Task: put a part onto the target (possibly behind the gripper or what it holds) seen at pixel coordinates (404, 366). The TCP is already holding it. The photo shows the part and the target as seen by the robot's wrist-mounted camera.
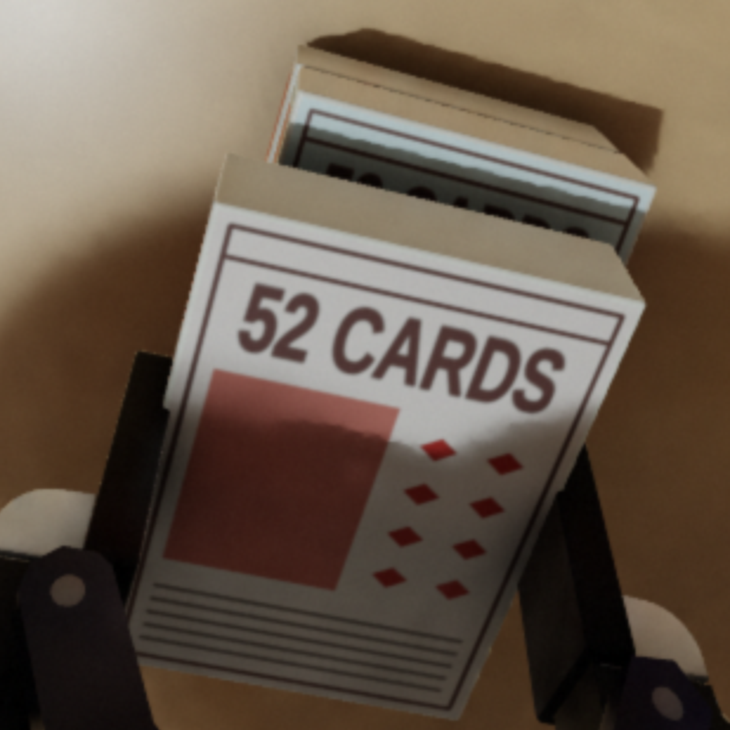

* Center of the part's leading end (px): [349, 419]
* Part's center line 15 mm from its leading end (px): [351, 481]
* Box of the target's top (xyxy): [170, 86, 662, 603]
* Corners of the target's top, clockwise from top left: [296, 86], [662, 185], [495, 603], [170, 531]
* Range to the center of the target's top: 17.7 cm
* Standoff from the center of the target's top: 6.5 mm
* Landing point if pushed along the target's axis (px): [347, 398]

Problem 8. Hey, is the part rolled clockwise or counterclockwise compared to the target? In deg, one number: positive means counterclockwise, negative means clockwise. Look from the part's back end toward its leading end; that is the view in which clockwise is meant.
0.9

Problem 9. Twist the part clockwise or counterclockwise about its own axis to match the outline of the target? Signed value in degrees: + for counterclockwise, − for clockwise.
-0.9

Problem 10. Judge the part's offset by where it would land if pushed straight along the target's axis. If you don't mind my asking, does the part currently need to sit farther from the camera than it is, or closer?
closer

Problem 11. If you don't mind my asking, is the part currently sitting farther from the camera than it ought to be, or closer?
farther

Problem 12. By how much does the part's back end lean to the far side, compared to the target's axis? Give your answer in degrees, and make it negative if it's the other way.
5.3
